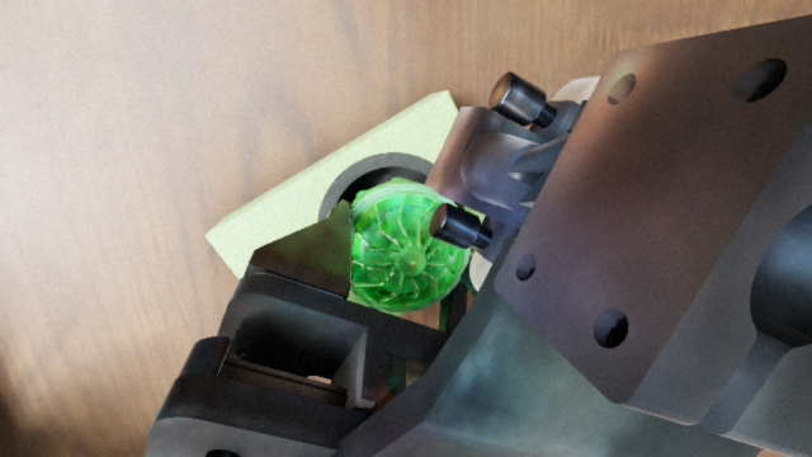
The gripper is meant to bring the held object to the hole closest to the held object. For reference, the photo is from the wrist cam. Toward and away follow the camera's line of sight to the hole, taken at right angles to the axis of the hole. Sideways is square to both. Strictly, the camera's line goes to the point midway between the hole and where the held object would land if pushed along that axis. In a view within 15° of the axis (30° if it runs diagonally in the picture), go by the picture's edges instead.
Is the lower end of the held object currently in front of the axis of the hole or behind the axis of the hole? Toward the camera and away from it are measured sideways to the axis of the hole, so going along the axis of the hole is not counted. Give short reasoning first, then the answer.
Leading end at (397, 235), hole at (393, 227)
Gap along the axis ≈ 2.1 mm
Pushed straight in, it lands at (396, 233)
Its miss has a component of 6.6 px away from the viewer
Scale that way ≈ 2.22 px/mm
Offset = 6.6 / 2.22 = 3.0 mm
So: behind

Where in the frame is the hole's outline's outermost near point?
(367, 172)

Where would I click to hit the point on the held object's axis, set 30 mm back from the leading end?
(410, 258)

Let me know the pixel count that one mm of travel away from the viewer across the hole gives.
2.2

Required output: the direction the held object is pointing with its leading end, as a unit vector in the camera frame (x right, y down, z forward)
[-0.17, -0.27, 0.95]
